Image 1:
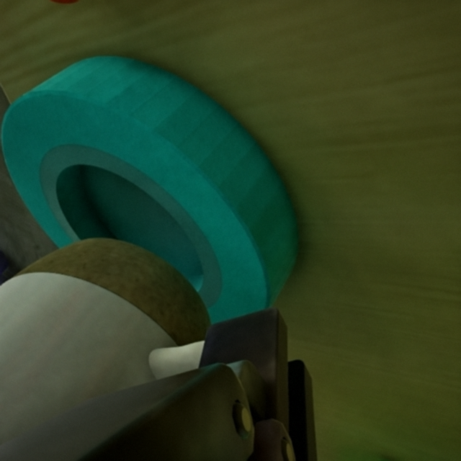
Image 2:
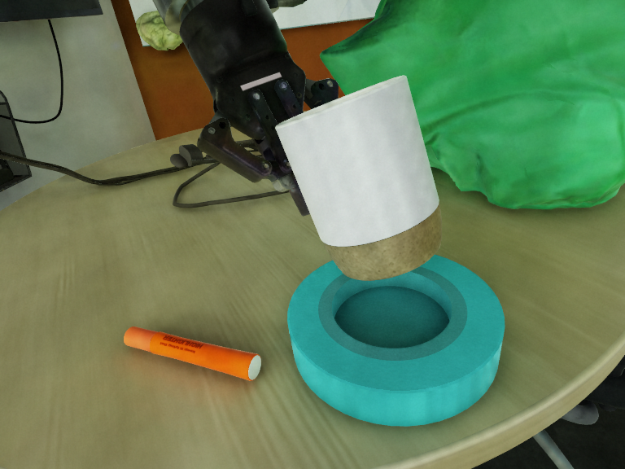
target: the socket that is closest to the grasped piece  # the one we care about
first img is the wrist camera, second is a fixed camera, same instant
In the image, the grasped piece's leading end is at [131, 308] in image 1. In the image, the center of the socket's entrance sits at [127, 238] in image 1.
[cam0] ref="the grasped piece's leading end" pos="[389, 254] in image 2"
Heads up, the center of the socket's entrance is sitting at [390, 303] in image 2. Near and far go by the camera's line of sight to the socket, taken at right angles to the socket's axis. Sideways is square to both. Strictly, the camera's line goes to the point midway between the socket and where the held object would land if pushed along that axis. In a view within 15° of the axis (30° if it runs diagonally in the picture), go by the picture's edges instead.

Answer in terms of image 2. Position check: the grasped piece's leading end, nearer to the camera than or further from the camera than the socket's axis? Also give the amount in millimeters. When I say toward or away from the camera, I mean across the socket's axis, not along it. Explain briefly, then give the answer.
Image 2: leading end at [389, 254], socket at [390, 303]
Image 1: leading end at [131, 308], socket at [127, 238]
Let g be the gap along the axis, d the offset away from image 2's camera, and s the offset to the right in image 2
s ≈ 0.5 mm
In image 2 it looks 36.0 mm out along the axis: 0.76 g + 0.65 d = 36.0
In image 1 it looks 21.1 mm out along the axis: 0.9 g - 0.17 d + 0.41 s = 21.1
Solving: g = 27.6 mm, d = 23.1 mm
Answer: Further, 23.1 mm

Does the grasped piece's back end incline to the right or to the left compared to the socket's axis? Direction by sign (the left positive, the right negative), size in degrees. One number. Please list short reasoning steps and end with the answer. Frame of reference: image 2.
Leading end at [389, 254]
50 mm back along its center line: [368, 191]
If it were straight, that would be at [388, 191]
The difference has a component of 19.9 px to the left
At about 1.49 px/mm, that's 19.9 / 1.49 = 13.4 mm
Its back end leans asin(13.4 / 50) = 16° that way, so its leading end points to the right
Answer: 16

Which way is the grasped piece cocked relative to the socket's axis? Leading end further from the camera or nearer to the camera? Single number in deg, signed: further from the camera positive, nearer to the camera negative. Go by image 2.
-8
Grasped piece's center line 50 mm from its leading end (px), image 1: [60, 407]
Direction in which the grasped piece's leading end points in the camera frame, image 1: [0.30, -0.53, 0.79]
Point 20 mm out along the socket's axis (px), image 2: [389, 281]
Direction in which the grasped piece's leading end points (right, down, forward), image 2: [0.35, 0.88, 0.32]
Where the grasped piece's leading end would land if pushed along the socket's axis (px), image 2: [390, 283]
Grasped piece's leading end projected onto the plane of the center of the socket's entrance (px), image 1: [167, 263]
